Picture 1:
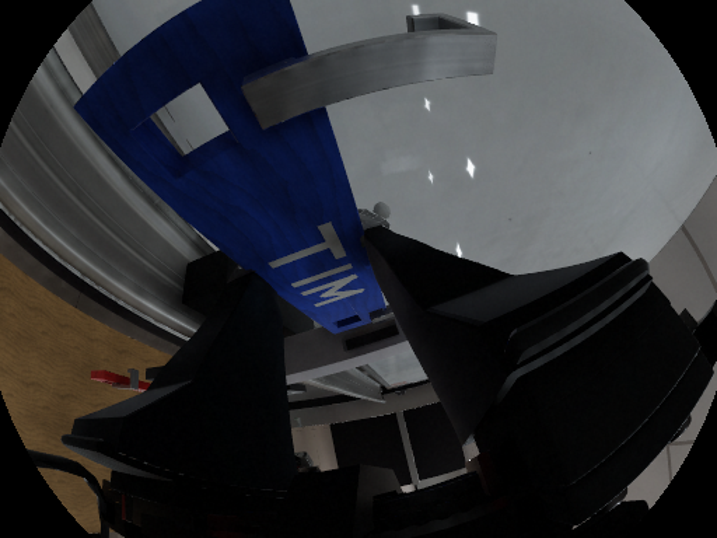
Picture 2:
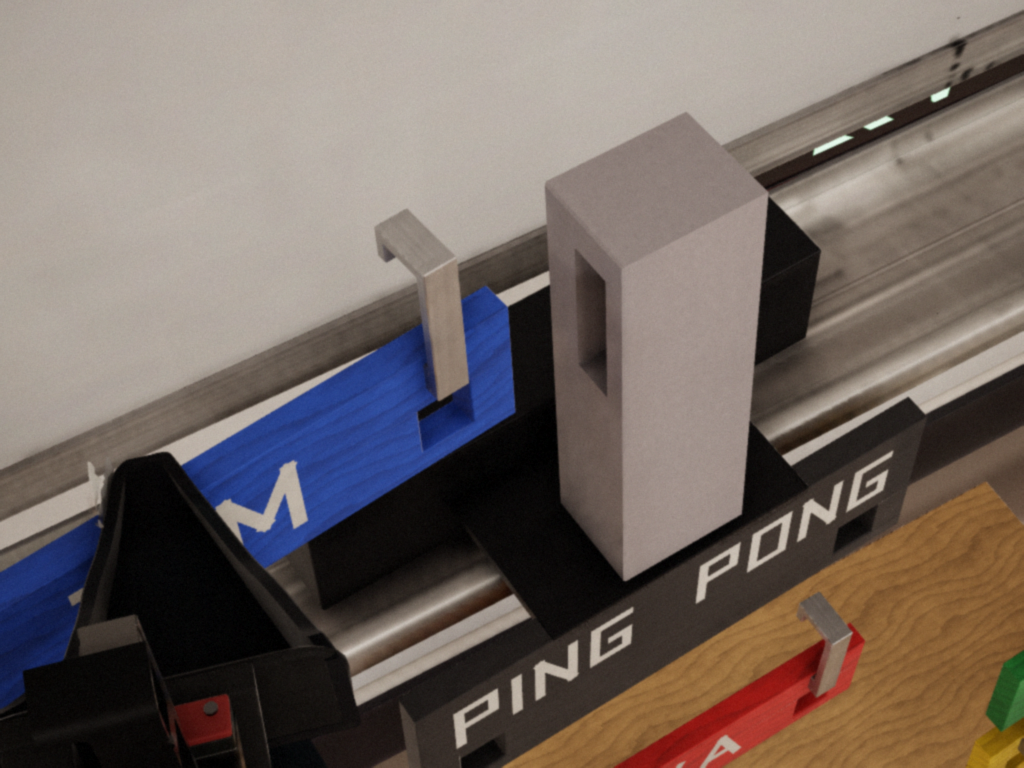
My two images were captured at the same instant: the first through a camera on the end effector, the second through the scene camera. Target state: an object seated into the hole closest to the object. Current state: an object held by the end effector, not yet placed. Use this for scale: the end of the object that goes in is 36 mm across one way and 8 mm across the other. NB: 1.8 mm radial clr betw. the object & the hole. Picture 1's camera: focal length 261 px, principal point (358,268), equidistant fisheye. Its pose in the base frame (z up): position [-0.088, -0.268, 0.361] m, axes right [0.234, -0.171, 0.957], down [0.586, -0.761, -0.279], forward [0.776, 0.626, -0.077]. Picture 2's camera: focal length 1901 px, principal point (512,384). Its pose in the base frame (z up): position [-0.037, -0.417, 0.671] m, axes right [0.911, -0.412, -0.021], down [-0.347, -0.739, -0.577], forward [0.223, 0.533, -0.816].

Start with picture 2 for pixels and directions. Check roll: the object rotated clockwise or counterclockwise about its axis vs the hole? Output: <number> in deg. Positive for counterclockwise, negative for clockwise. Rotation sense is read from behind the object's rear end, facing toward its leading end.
0.4
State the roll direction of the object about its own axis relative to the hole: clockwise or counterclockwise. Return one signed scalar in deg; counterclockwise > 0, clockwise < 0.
0.4
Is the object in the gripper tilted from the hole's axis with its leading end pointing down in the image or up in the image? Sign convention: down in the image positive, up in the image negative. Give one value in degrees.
-3.4
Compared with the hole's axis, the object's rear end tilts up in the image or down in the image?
Down
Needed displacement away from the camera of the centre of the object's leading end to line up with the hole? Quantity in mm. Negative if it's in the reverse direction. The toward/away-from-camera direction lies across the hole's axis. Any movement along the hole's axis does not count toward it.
-4.6
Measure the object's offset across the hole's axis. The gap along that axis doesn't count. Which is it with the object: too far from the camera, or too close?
Too far from the camera, 4.6 mm.
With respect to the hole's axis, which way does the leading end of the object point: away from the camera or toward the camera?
Away
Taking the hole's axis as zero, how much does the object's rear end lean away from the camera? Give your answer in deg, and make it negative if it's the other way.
-3.1
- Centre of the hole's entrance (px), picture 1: (369,335)
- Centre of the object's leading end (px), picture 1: (359,319)
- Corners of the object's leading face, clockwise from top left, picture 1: (330,322), (384,304), (388,316), (334,334)
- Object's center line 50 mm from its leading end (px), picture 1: (339,294)
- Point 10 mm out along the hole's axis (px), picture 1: (366,331)
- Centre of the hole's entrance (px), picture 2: (591,324)
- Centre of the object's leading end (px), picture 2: (501,350)
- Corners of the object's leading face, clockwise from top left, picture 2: (485,284), (508,306), (516,412), (494,390)
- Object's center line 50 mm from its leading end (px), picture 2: (307,468)
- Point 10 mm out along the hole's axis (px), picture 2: (552,345)
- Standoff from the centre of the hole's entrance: 19.3 mm
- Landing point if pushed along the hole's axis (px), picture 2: (576,311)
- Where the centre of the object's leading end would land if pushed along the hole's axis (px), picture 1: (365,328)
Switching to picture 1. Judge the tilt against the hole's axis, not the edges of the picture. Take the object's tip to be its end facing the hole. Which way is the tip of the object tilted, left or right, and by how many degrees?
Left, 1.7 degrees
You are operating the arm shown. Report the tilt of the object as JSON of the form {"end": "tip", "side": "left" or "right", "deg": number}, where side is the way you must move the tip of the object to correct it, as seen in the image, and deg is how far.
{"end": "tip", "side": "right", "deg": 1.7}
